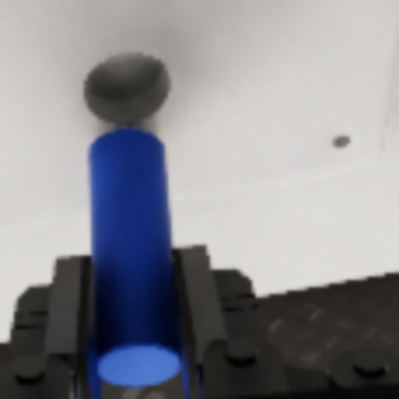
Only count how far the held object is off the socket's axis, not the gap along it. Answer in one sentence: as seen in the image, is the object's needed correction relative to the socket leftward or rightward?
Its needed correction is rightward.

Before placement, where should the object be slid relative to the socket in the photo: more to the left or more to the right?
It should be slid more to the right.

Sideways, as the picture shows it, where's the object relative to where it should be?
Too far left

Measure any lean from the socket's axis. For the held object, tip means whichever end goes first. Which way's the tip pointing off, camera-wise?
Toward the camera.

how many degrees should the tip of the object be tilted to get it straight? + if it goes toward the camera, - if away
-8°

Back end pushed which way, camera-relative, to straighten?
Toward the camera.

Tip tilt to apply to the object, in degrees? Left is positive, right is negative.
+8°

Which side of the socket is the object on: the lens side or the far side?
the far side
